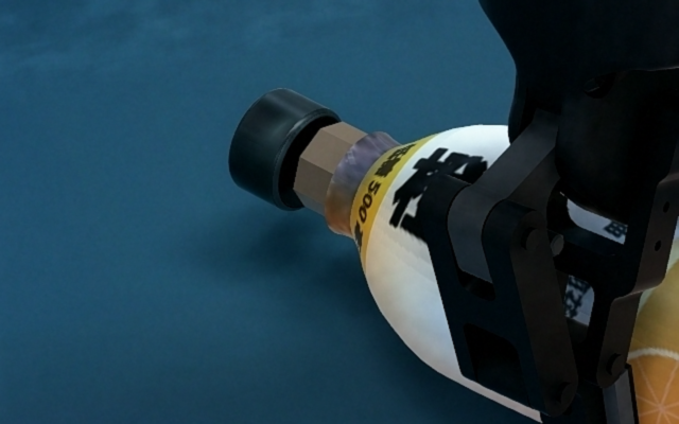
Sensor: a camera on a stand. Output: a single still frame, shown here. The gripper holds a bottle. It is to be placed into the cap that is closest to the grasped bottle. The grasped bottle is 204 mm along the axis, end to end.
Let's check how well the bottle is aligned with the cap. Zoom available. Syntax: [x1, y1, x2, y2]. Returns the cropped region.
[220, 40, 430, 250]
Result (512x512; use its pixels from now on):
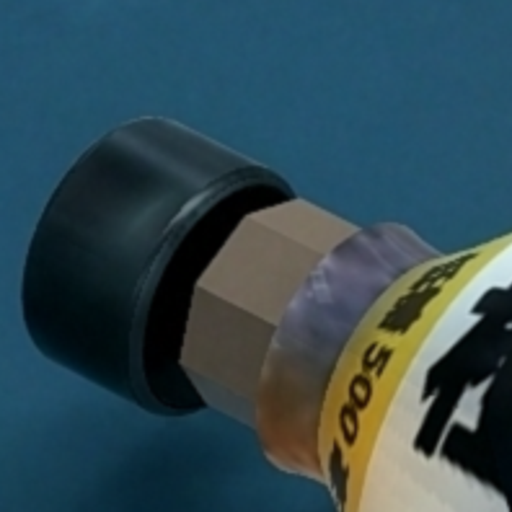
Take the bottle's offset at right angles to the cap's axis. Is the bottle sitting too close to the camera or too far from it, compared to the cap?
Too close
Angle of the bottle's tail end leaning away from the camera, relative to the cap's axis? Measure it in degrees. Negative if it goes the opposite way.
0
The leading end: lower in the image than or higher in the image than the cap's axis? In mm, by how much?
higher, 1.2 mm
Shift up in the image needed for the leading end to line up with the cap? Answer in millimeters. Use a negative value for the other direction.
-1.2
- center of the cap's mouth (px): [222, 297]
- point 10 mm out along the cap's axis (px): [292, 333]
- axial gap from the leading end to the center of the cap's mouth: 4.7 mm
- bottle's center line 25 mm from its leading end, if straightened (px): [432, 392]
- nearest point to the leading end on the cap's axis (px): [255, 314]
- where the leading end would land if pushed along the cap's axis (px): [219, 284]
